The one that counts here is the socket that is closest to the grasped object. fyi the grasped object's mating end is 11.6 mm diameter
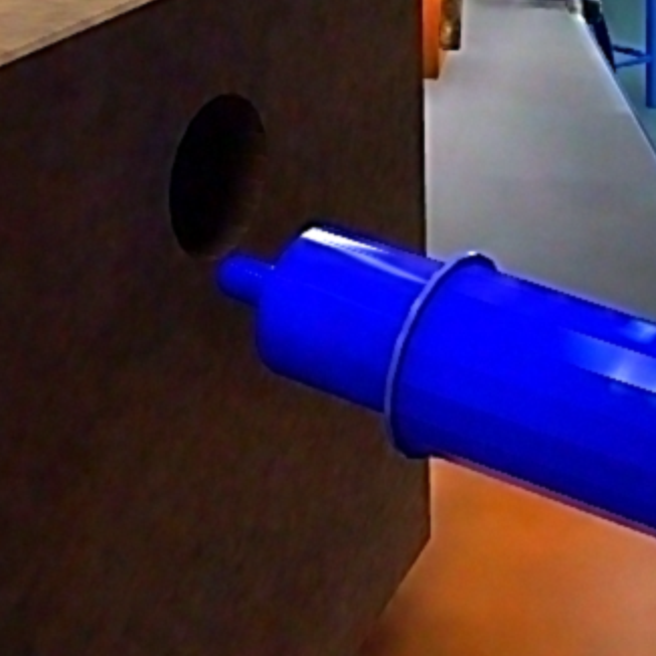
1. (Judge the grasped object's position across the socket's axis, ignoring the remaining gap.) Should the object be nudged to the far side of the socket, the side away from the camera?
Yes

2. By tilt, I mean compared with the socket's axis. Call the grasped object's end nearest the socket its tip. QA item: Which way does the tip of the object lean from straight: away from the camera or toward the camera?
The tip leans 6° away from the camera.

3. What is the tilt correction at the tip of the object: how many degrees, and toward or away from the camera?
6° toward the camera

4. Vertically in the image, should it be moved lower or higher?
Higher

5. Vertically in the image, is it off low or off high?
Low

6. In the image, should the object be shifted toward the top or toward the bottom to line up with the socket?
Toward the top

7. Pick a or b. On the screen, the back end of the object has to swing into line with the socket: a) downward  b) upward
b

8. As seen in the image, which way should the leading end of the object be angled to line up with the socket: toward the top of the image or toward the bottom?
bottom

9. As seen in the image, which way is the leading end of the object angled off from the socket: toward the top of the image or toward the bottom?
top
